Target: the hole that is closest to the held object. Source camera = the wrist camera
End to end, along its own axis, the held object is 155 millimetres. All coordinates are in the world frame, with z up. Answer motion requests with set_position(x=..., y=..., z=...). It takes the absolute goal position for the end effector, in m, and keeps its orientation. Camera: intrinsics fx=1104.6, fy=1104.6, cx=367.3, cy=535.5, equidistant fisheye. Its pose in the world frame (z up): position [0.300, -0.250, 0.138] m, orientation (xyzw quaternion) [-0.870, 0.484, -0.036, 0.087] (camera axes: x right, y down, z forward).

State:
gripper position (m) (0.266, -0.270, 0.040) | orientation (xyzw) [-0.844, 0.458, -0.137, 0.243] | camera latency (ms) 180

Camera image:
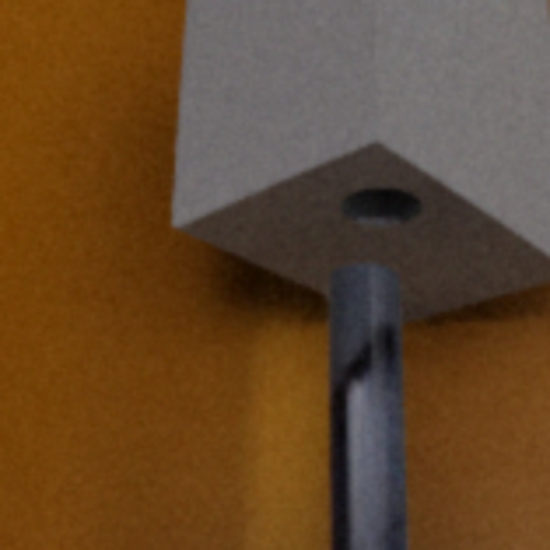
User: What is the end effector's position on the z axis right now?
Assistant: 0.040
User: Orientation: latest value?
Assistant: [-0.844, 0.458, -0.137, 0.243]
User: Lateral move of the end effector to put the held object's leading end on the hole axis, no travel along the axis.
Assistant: set_position(x=0.267, y=-0.272, z=0.036)
